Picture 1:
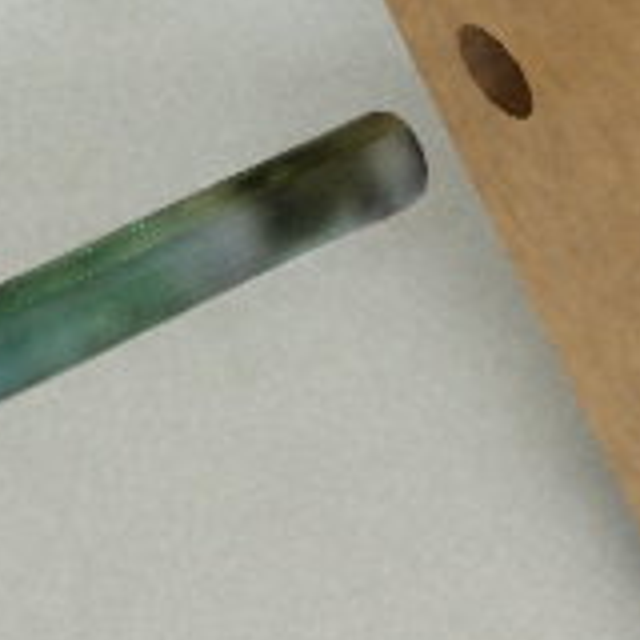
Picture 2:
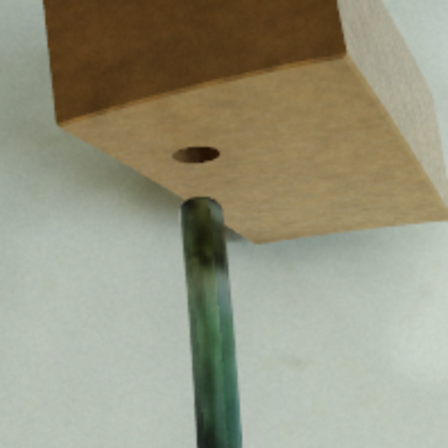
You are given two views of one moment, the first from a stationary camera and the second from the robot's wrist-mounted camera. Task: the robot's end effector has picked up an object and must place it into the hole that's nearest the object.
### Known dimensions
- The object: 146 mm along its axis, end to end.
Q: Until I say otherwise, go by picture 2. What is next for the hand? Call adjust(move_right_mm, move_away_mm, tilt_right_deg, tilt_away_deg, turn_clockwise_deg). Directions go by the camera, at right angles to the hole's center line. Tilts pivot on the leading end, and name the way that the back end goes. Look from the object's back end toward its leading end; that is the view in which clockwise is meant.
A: adjust(0.4, -1.8, 1, 12, 0)
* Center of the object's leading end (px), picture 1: x=404, y=152
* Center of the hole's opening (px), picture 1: x=495, y=72
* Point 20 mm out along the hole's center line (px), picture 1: x=309, y=205
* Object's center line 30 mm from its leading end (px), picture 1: x=97, y=297
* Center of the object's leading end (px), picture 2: x=200, y=204
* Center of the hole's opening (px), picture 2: x=196, y=155
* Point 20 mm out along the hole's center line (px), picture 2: x=207, y=248
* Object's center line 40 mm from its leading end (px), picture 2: x=214, y=391
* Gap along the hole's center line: 10 mm
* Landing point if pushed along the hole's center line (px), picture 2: x=194, y=158
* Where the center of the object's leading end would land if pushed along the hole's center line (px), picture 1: x=496, y=86
